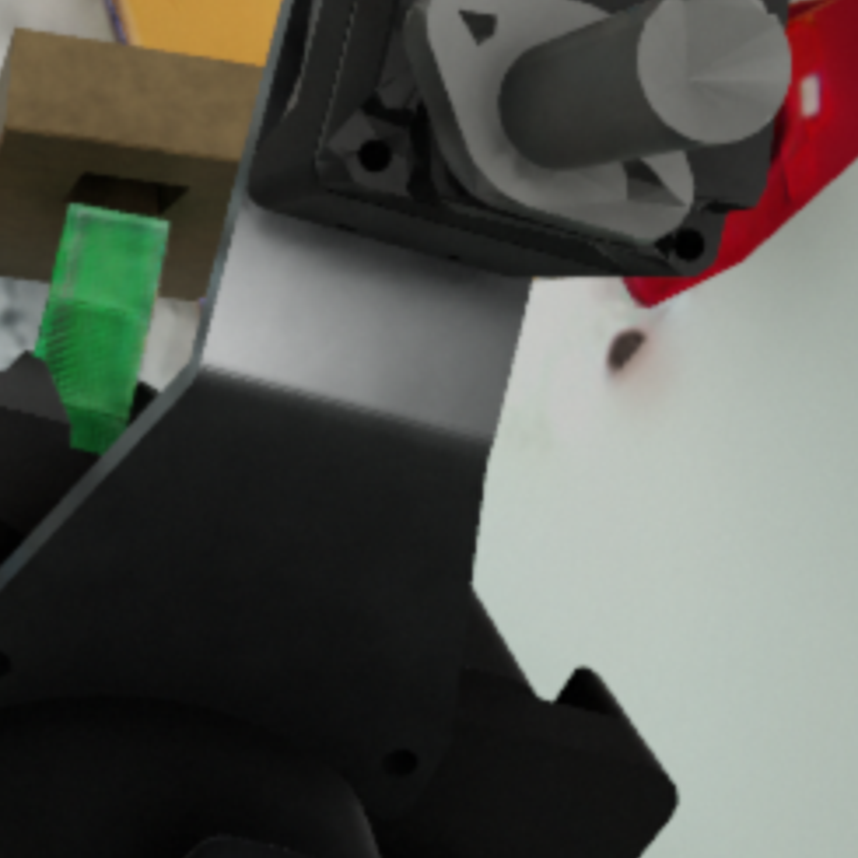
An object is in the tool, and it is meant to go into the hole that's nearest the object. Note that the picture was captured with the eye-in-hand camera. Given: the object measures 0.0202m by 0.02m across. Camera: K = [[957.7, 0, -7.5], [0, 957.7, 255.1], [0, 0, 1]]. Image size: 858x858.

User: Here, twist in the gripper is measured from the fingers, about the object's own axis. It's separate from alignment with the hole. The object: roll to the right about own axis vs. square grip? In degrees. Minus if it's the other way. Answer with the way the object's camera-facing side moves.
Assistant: -16
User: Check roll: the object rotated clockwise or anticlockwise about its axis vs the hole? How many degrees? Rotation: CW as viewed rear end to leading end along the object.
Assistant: 16° anticlockwise
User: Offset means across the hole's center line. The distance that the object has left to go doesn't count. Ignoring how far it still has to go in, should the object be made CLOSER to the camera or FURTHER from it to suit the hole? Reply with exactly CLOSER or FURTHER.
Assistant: CLOSER
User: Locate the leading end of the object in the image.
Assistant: [120, 225]
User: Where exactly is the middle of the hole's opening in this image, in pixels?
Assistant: [123, 195]
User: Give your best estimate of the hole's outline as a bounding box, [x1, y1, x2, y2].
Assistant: [61, 171, 192, 215]
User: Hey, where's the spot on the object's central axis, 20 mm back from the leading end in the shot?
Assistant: [99, 317]
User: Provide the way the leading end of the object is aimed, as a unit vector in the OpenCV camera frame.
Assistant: [0.24, -0.94, 0.23]
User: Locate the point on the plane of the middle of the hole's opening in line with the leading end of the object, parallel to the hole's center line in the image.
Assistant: [121, 208]
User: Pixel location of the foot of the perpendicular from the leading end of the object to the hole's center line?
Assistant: [122, 213]
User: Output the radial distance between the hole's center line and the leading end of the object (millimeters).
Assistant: 9
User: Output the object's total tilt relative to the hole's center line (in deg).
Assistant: 8
